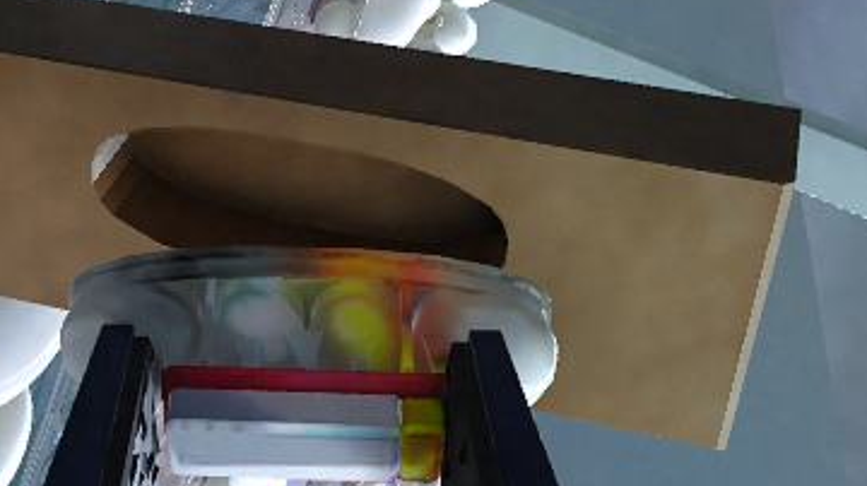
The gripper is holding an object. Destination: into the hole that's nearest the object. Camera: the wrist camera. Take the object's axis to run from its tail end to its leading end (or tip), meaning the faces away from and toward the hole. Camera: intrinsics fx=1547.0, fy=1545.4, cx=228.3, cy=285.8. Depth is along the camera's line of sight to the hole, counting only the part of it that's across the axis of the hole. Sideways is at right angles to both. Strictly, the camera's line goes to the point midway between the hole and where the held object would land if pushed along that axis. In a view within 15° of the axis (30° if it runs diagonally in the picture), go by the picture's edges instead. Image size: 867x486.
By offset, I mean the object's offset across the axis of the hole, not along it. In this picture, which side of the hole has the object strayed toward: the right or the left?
It has strayed toward the right.

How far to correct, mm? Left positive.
7.8 mm

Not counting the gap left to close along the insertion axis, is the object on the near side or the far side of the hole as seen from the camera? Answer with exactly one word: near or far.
near

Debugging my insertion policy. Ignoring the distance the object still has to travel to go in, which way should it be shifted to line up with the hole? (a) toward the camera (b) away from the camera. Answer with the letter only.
b

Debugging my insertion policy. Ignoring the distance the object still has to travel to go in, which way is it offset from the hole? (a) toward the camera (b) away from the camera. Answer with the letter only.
a

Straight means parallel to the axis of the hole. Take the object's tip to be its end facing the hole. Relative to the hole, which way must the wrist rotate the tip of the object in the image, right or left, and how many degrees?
Right, 17 degrees

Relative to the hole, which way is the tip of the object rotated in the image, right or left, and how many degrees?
Left, 17 degrees

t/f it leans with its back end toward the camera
false

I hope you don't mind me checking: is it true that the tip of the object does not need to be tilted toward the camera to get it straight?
Yes

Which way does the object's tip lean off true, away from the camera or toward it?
Toward
